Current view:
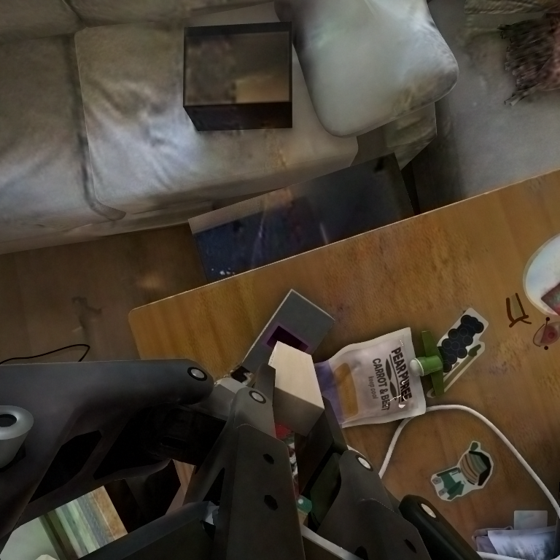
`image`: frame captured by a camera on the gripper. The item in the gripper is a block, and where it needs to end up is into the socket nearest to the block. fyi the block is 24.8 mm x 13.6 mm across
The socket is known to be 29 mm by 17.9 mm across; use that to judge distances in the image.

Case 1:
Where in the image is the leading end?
(290, 357)
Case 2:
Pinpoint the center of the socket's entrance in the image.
(287, 344)
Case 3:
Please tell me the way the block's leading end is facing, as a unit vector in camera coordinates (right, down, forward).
[0.04, -0.01, 1.00]
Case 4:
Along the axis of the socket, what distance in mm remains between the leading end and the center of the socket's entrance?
Hard to tell from nearly end-on: probably 16 to 39 mm. A side view would settle it.
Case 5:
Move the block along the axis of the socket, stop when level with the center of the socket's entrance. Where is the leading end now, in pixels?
(290, 344)
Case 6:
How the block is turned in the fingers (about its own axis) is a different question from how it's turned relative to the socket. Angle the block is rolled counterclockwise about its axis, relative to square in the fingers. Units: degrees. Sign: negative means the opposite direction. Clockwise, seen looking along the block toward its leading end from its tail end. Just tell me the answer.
+8
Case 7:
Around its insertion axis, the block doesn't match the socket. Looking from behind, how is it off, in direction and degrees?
Counter-clockwise by 11°
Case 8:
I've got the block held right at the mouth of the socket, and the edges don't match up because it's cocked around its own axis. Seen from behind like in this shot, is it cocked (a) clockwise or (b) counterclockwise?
b
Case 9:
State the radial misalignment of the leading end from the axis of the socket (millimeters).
2 mm
